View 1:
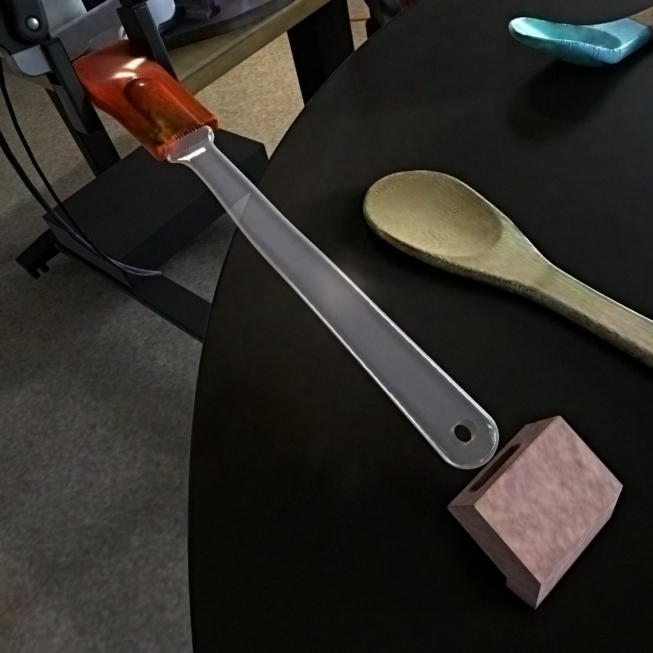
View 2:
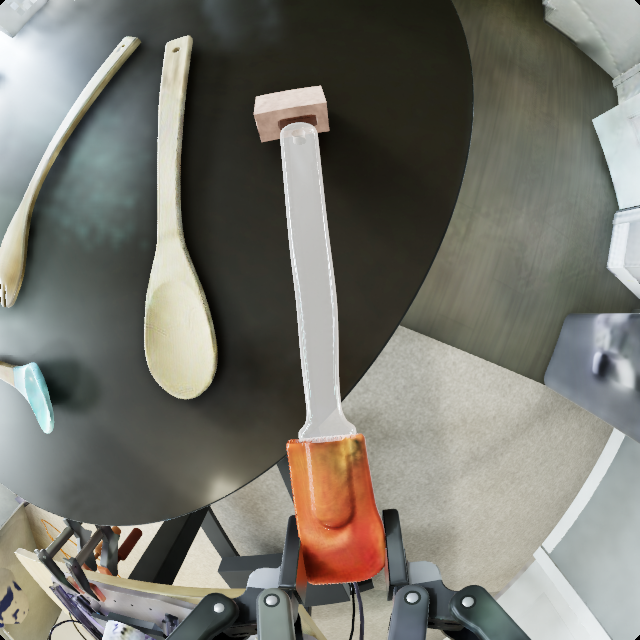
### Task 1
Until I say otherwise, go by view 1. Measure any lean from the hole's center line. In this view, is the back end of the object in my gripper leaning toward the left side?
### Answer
Yes

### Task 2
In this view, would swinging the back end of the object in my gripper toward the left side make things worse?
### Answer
Yes

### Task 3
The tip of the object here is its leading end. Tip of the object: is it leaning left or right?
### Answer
Right.

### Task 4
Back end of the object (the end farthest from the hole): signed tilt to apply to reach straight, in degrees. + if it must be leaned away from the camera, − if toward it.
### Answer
-10°

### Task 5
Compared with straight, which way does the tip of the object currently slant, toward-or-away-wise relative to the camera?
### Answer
Toward the camera
